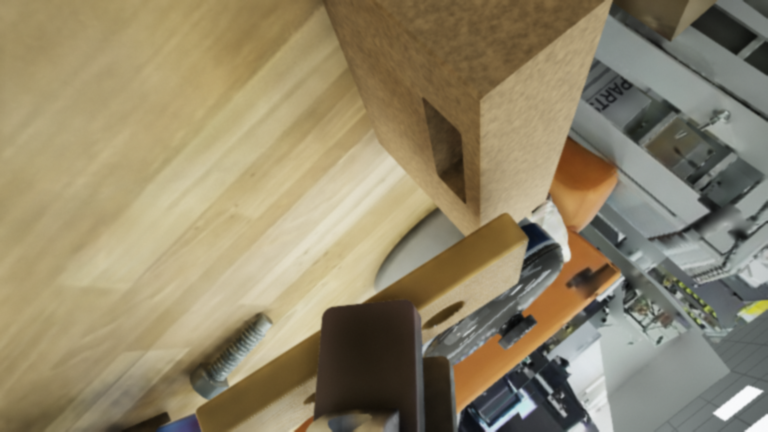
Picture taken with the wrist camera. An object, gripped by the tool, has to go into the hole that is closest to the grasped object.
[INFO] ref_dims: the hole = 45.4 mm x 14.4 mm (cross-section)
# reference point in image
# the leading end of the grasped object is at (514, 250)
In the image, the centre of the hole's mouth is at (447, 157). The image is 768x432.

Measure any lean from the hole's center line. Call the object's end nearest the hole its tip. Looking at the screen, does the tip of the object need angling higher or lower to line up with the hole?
Higher
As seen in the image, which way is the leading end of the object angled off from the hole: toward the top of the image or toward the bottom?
bottom
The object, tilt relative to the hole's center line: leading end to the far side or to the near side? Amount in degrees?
Near side, 1°
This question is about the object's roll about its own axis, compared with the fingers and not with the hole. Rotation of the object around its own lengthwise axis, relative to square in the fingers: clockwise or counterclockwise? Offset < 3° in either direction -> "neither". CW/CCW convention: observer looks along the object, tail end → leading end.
Clockwise
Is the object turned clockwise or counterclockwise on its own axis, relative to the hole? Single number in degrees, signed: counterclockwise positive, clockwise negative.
+2
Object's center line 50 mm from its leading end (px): (359, 349)
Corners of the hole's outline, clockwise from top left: (421, 95), (461, 133), (466, 205), (437, 175)
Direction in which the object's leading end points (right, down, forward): [0.85, -0.53, 0.05]
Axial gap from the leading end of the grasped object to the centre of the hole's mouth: 1.8 mm
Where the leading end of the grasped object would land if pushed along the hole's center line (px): (519, 246)
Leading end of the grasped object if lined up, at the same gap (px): (442, 161)
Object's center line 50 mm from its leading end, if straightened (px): (372, 368)
